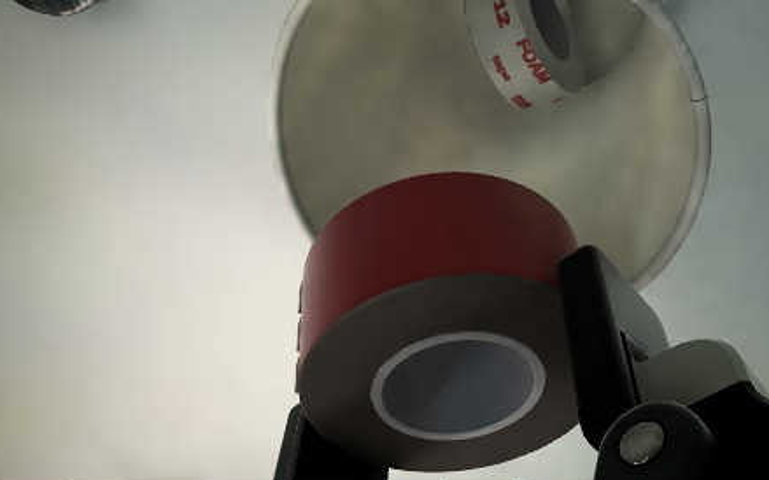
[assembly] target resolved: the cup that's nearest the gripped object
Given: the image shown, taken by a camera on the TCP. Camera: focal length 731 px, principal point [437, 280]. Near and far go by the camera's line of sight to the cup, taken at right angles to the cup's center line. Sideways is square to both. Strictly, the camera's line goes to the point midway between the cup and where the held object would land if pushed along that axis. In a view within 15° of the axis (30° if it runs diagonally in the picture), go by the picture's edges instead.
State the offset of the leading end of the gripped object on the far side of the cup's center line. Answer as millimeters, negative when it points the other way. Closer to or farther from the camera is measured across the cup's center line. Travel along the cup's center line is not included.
17.1

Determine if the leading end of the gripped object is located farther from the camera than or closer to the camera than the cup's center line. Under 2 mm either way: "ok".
Farther

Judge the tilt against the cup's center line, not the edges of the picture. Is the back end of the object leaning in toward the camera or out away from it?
away

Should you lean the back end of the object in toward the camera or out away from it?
toward

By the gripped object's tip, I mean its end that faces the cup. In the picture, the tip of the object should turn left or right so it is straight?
right

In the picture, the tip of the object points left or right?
left
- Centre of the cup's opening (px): [471, 160]
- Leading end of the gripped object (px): [441, 283]
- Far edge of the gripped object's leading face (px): [396, 368]
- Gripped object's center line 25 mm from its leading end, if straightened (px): [403, 366]
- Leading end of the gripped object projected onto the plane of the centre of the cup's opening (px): [461, 237]
